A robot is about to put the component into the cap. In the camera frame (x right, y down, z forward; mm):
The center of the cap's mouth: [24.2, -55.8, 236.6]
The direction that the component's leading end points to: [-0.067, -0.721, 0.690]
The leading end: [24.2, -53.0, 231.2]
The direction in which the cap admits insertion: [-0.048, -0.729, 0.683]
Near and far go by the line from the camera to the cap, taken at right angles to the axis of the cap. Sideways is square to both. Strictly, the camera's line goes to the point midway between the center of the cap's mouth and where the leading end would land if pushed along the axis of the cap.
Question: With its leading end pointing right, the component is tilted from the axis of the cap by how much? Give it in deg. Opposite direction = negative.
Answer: -1
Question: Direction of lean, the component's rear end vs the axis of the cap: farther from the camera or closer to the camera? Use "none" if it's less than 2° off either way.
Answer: none
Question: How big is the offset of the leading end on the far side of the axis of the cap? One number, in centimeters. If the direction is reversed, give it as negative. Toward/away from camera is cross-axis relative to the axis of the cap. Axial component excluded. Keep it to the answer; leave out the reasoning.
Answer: -0.21
